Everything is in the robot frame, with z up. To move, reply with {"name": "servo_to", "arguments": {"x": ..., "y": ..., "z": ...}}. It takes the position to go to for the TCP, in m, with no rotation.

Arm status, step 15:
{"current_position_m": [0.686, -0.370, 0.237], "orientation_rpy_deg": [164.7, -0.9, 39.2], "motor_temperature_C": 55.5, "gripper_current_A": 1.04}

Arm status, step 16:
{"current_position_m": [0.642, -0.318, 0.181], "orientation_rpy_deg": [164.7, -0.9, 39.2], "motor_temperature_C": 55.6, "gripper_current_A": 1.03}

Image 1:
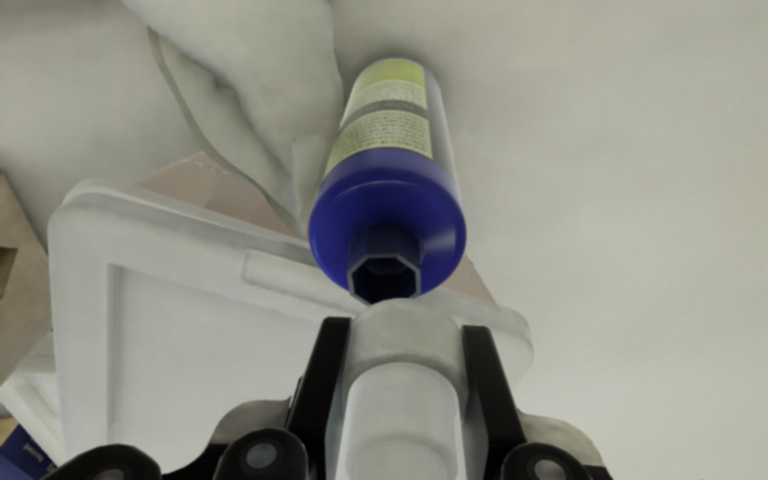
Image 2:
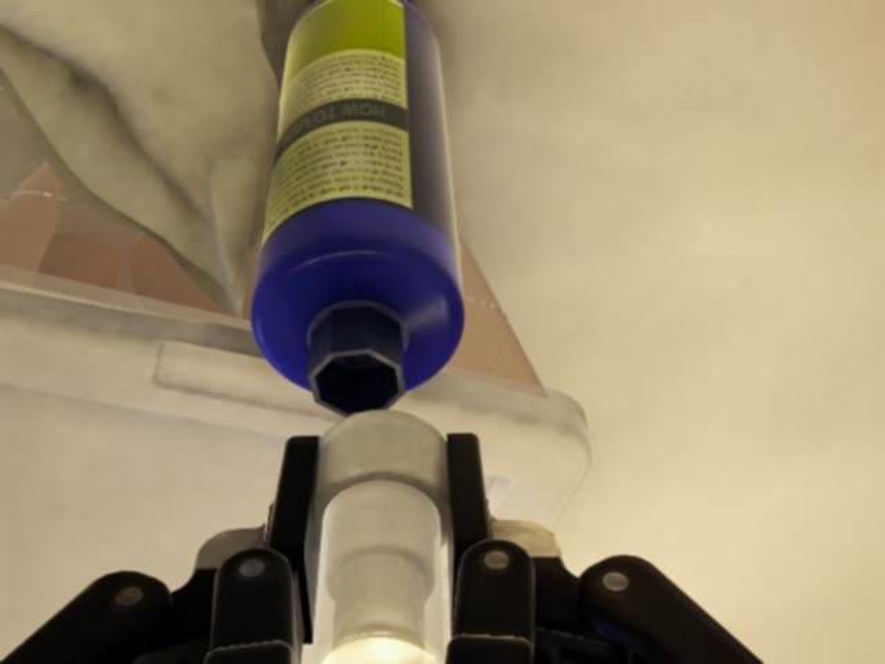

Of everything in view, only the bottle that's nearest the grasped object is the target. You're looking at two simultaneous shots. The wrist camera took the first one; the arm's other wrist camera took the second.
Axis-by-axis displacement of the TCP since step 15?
[-0.044, 0.052, -0.056]
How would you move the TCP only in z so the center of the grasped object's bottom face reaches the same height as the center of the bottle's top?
{"name": "servo_to", "arguments": {"x": 0.642, "y": -0.318, "z": 0.156}}
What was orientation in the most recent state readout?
[164.7, -0.9, 39.2]
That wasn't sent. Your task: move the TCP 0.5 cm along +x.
{"name": "servo_to", "arguments": {"x": 0.647, "y": -0.318, "z": 0.181}}
